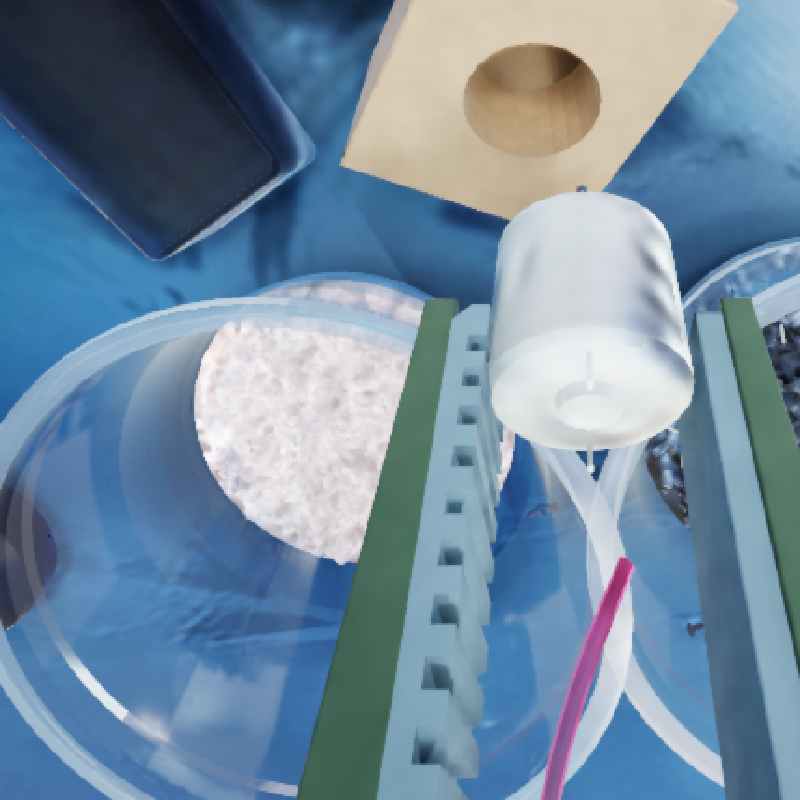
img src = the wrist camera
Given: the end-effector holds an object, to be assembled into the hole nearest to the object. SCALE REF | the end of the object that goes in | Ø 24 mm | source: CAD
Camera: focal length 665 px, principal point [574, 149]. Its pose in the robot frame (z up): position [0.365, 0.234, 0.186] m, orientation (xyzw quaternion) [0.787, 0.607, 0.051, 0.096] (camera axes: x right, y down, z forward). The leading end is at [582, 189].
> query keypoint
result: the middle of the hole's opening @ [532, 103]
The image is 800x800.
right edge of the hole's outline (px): [601, 96]
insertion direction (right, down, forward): [-0.09, -0.62, 0.78]
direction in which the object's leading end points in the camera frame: [-0.01, -0.61, 0.79]
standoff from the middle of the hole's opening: 24.3 mm
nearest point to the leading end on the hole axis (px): [538, 193]
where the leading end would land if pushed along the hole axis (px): [569, 100]
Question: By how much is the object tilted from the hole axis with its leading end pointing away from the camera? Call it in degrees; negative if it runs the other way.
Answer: 1
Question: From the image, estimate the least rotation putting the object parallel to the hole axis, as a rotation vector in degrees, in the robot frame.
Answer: [-3, 2, 2]
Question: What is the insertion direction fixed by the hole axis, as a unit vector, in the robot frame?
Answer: [-0.46, 0.00, -0.89]
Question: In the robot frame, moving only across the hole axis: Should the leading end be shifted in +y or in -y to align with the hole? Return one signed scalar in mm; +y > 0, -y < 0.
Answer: -6.6
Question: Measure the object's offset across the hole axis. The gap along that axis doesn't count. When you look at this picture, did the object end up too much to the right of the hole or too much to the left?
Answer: right
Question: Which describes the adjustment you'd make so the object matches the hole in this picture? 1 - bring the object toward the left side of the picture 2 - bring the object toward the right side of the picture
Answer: 1
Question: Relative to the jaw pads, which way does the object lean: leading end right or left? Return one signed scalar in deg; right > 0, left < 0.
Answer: 0
